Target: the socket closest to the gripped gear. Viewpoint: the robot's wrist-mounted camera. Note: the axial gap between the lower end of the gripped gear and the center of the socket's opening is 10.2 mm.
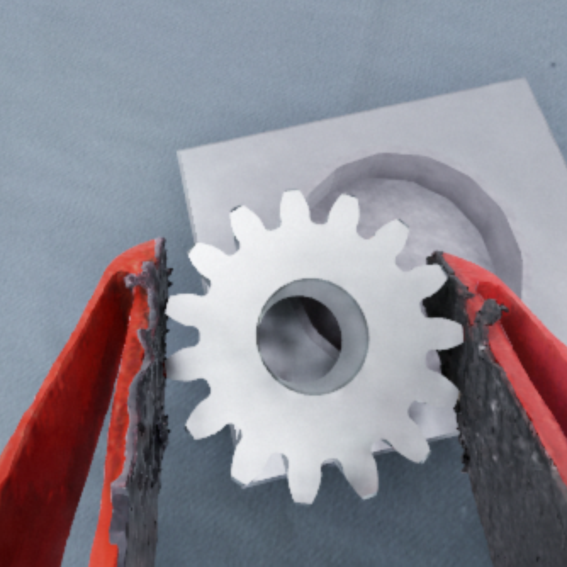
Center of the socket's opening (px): [405, 257]
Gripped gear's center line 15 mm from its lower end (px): [306, 336]
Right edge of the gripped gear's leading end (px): [418, 338]
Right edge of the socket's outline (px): [522, 257]
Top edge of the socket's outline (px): [393, 152]
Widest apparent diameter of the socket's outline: 242 px
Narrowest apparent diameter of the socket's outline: 216 px
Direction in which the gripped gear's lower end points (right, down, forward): [0.02, 0.30, 0.95]
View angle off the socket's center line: 19 degrees
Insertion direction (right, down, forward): [0.03, 0.40, 0.92]
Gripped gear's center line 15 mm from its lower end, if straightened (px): [305, 327]

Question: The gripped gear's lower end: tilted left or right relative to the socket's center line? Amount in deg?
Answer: 1 degree left

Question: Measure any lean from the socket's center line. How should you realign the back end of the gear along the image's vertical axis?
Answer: Tilt it up

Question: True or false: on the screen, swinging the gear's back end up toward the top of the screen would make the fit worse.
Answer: False

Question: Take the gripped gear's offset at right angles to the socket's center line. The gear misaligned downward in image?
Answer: Yes
